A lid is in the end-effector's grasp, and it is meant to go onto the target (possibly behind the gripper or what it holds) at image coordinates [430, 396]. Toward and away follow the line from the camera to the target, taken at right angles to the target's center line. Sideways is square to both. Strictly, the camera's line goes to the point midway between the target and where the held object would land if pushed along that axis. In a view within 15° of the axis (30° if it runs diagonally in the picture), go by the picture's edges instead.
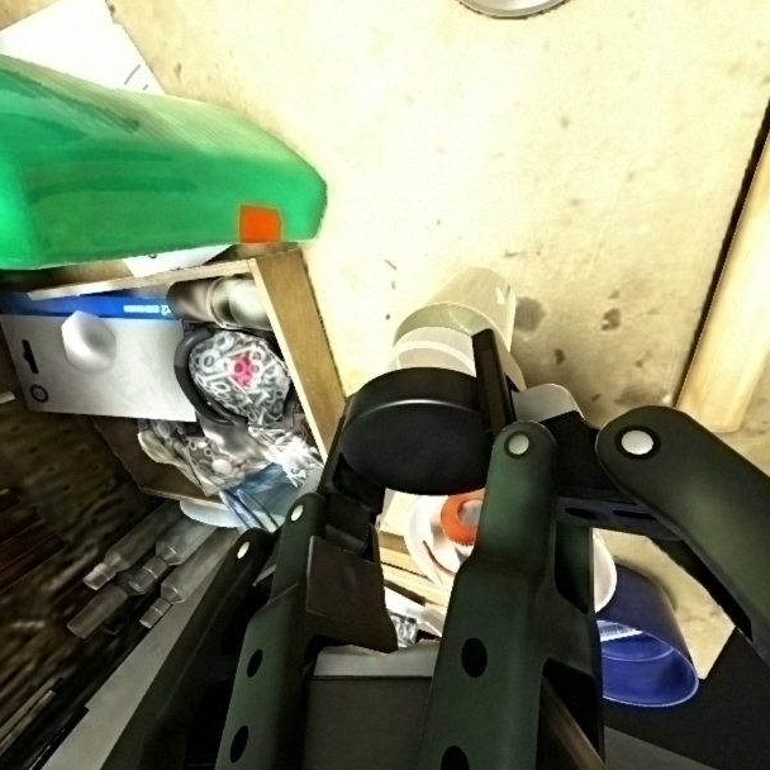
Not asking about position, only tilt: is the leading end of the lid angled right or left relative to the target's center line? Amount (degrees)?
left, 17 degrees
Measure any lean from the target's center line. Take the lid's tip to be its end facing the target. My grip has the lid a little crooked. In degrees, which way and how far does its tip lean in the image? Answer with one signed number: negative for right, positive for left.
17°
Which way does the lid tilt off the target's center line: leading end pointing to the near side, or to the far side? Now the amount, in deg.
near side, 9 degrees
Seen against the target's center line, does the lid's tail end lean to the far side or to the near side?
far side
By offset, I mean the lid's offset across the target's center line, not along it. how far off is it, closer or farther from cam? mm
farther, 3 mm
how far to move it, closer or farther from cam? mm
closer, 3 mm
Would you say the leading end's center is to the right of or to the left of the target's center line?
right
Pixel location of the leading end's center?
(429, 424)
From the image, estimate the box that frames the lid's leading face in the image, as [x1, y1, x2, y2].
[348, 366, 511, 465]
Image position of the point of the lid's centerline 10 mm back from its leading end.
(427, 453)
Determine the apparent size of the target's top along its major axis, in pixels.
122 px
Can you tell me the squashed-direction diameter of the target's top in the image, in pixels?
97 px
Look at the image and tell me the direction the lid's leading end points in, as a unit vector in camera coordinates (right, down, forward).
[0.06, -0.66, 0.75]
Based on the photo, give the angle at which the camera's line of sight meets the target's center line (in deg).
38 degrees
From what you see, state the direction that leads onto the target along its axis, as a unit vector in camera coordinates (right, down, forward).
[0.29, -0.43, 0.86]
